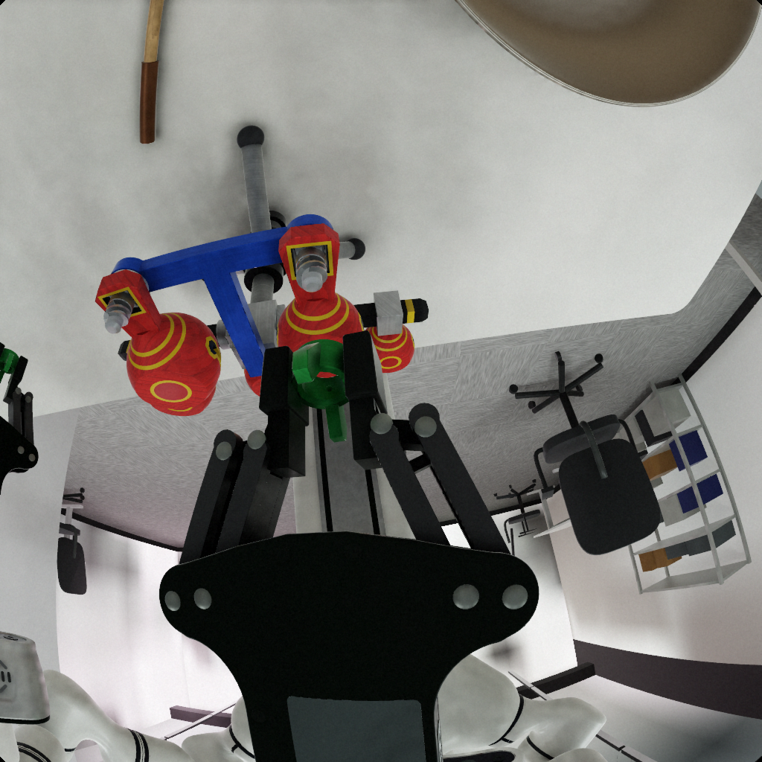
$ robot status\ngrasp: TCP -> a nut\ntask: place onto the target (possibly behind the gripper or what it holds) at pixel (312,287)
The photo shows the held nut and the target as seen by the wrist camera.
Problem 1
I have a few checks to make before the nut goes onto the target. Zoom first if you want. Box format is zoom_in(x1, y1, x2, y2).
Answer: zoom_in(190, 240, 410, 460)
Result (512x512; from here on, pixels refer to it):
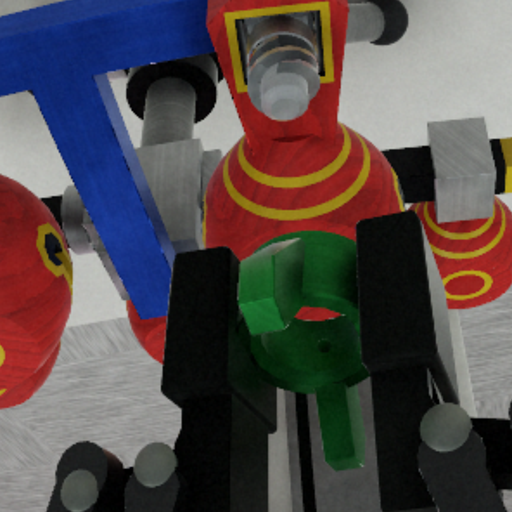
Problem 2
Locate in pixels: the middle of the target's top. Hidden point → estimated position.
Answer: (284, 110)
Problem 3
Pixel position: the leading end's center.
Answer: (313, 281)
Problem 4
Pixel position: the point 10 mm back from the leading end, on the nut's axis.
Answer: (310, 341)
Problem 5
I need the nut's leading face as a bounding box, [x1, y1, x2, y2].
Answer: [243, 227, 385, 329]
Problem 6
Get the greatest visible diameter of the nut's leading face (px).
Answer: 142
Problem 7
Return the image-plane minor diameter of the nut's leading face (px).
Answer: 101
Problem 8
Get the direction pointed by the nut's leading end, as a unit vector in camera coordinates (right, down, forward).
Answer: [-0.06, -0.74, 0.67]
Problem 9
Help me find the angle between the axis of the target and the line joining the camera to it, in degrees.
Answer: 43
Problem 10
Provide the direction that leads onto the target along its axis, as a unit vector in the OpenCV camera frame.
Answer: [-0.15, -0.84, 0.53]
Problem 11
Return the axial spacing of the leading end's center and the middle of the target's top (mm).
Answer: 29.0
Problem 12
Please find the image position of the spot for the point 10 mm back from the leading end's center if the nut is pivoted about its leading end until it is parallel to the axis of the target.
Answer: (319, 349)
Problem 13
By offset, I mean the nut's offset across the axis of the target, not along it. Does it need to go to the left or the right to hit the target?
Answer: left
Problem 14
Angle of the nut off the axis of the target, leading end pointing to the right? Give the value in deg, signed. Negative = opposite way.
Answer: +6
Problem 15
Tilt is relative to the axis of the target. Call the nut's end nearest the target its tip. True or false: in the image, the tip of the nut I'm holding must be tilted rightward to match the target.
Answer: False
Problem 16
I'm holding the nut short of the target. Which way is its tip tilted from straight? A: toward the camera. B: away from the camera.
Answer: B
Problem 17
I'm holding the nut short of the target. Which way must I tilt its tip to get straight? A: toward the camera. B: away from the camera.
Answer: A
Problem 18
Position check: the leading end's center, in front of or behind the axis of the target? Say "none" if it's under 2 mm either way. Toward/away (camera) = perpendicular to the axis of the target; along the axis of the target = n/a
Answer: Behind
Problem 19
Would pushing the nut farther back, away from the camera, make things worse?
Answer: Yes
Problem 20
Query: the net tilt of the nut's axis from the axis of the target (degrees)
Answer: 11
